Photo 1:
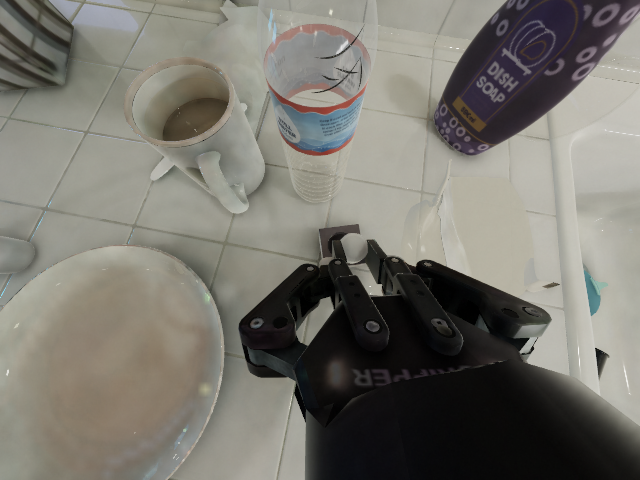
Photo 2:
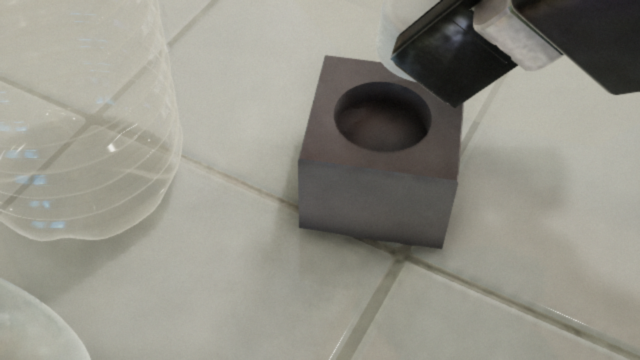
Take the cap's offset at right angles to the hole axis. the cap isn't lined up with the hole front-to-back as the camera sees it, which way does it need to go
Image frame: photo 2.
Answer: forward, toward the camera
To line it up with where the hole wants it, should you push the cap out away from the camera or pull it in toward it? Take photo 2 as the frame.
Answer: Pull in
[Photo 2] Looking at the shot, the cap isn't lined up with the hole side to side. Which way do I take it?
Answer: Left
